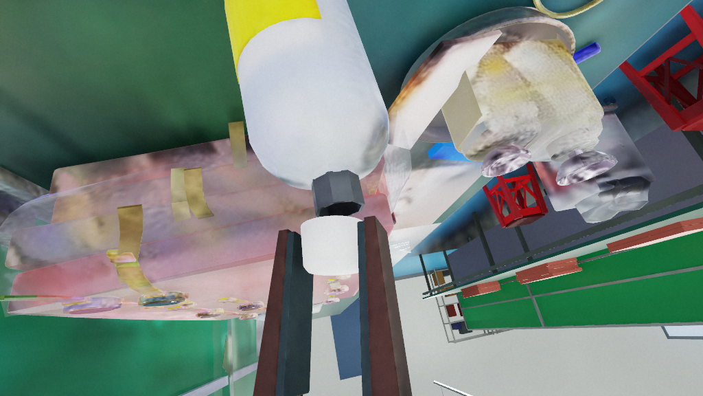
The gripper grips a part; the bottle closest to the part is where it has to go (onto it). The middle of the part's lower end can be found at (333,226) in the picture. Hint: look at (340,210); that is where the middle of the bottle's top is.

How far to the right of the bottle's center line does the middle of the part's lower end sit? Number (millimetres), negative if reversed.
-4.3
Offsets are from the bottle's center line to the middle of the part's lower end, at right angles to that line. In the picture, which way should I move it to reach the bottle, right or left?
right
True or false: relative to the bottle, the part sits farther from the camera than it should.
False
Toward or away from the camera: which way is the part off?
Toward the camera
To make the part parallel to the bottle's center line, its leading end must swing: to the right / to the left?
Left
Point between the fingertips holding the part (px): (333,236)
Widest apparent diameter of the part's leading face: 65 px
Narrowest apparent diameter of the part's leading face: 20 px
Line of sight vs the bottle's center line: 70°
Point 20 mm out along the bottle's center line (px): (347,252)
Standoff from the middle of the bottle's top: 8.5 mm
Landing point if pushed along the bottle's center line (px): (330,208)
